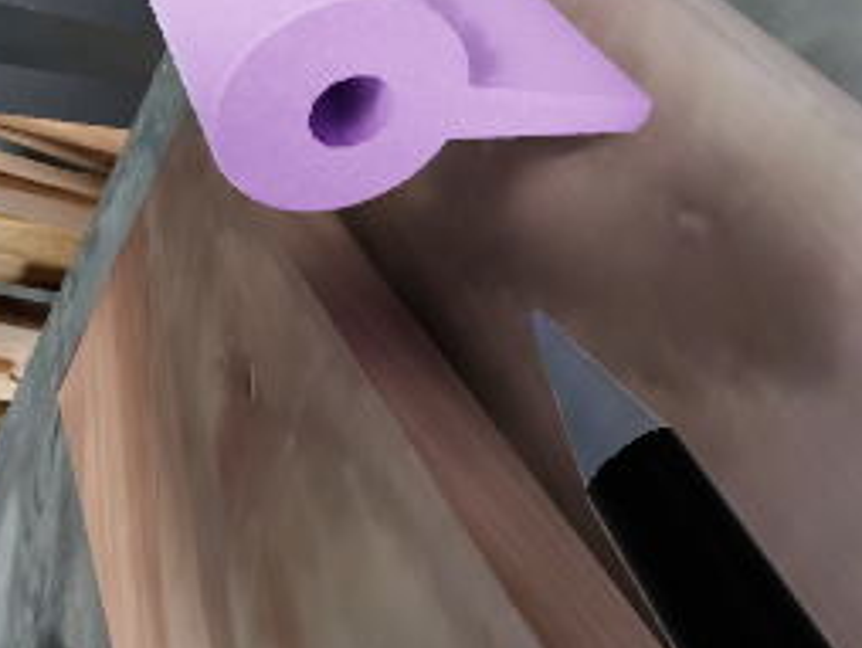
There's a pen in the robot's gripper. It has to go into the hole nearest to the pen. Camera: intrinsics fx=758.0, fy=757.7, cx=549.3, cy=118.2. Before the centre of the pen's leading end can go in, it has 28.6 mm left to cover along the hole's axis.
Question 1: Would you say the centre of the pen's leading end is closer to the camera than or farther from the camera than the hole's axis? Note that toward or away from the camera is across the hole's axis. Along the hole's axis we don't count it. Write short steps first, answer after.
Leading end at (533, 314), hole at (352, 112)
Gap along the axis ≈ 28.6 mm
Pushed straight in, it lands at (390, 106)
Its miss has a component of 15.1 px farther from the camera
Scale that way ≈ 7.19 px/mm
Offset = 15.1 / 7.19 = 2.1 mm
Final answer: farther
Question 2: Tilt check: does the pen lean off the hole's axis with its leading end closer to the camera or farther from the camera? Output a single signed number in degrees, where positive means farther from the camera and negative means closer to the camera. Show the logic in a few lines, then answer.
Leading end at (533, 314)
20 mm back along its center line: (687, 549)
If it were straight, that would be at (694, 548)
The difference has a component of 3.7 px closer to the camera
At about 2.87 px/mm, that's 3.7 / 2.87 = 1.3 mm
Its tail end leans asin(1.3 / 20) = 4° that way, so its leading end points farther from the camera
Final answer: 4
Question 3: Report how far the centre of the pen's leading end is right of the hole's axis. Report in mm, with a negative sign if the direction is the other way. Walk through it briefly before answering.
Leading end at (533, 314), hole at (352, 112)
Gap along the axis ≈ 28.6 mm
Pushed straight in, it lands at (390, 106)
Its miss has a component of 35.1 px right
Scale that way ≈ 10.04 px/mm
Offset = 35.1 / 10.04 = 3.5 mm
Final answer: 3.5
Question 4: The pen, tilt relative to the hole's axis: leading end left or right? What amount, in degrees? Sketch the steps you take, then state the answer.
Leading end at (533, 314)
20 mm back along its center line: (687, 549)
If it were straight, that would be at (694, 548)
The difference has a component of 6.6 px left
At about 16.13 px/mm, that's 6.6 / 16.13 = 0.4 mm
Its tail end leans asin(0.4 / 20) = 1° that way, so its leading end points right
Final answer: 1° right
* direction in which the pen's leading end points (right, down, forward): [-0.49, -0.56, 0.66]
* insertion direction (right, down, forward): [-0.53, -0.59, 0.61]
